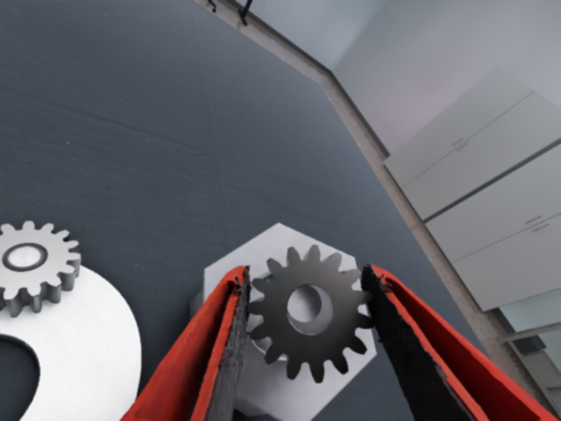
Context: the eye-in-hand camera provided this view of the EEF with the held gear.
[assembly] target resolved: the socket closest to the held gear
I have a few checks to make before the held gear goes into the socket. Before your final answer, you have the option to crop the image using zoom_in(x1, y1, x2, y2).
zoom_in(210, 220, 380, 390)
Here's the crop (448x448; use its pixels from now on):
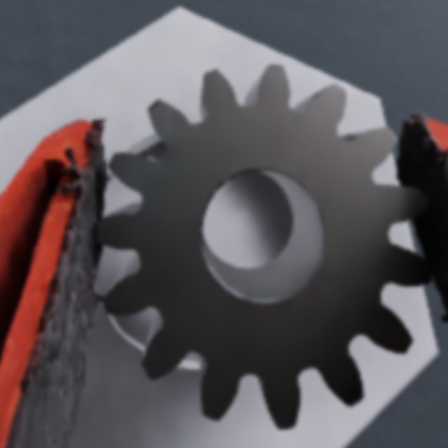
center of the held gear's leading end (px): (246, 217)
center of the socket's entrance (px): (203, 237)
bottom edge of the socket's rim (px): (204, 371)
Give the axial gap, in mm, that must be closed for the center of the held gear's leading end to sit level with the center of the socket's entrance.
Can't tell exactly from nearly end-on: about 19 to 33 mm. A look from the side would settle it.
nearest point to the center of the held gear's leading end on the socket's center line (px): (222, 227)
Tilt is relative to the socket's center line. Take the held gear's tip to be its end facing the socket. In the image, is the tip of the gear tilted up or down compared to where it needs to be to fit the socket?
up
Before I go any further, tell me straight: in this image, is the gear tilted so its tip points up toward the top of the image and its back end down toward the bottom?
Yes
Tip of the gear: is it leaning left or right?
Right.
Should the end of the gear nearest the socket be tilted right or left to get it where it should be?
left
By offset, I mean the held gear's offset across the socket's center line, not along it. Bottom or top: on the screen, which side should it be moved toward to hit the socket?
bottom
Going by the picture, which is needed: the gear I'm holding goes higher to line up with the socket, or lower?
lower
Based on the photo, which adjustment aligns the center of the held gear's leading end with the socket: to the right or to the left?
left
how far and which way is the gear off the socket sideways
4 mm right
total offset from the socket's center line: 4 mm
